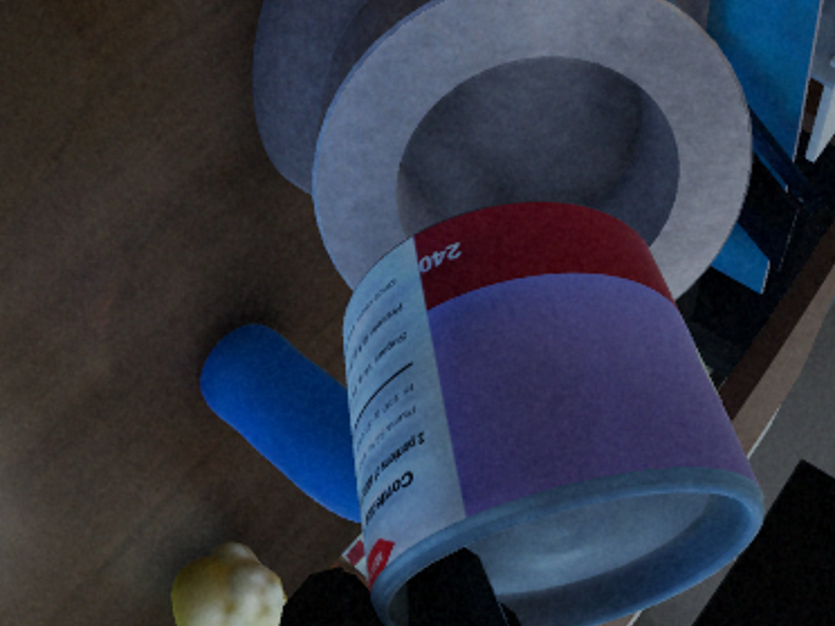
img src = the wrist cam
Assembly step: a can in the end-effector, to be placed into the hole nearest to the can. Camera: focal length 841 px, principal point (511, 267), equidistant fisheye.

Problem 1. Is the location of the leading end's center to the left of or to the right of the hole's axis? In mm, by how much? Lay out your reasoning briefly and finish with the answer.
Leading end at (503, 315), hole at (541, 191)
Gap along the axis ≈ 35.0 mm
Pushed straight in, it lands at (483, 219)
Its miss has a component of 63.3 px to the left
Scale that way ≈ 4.36 px/mm
Offset = 63.3 / 4.36 = 14.5 mm
Answer: left, 14.5 mm
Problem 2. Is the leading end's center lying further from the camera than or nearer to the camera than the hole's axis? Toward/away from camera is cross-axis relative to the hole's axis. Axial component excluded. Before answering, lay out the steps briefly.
Leading end at (503, 315), hole at (541, 191)
Gap along the axis ≈ 35.0 mm
Pushed straight in, it lands at (483, 219)
Its miss has a component of 12.9 px further from the camera
Scale that way ≈ 3.66 px/mm
Offset = 12.9 / 3.66 = 3.5 mm
Answer: further
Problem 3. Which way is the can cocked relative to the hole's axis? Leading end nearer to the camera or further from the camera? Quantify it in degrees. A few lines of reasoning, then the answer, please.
If it were straight, the can would be seen about 40° from end-on
It's seen about 54° from end-on
Its tail end leans 54 - 40 = 14° further from the camera, so its leading end points nearer to the camera
Answer: nearer, 14°
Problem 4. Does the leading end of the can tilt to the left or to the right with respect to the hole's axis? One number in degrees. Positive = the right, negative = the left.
-2
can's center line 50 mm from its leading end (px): (567, 548)
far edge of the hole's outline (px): (566, 299)
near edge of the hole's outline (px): (510, 61)
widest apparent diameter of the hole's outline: 287 px
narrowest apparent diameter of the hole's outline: 242 px
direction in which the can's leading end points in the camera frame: [-0.22, -0.74, 0.64]
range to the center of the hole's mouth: 19.2 cm
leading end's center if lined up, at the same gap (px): (571, 283)
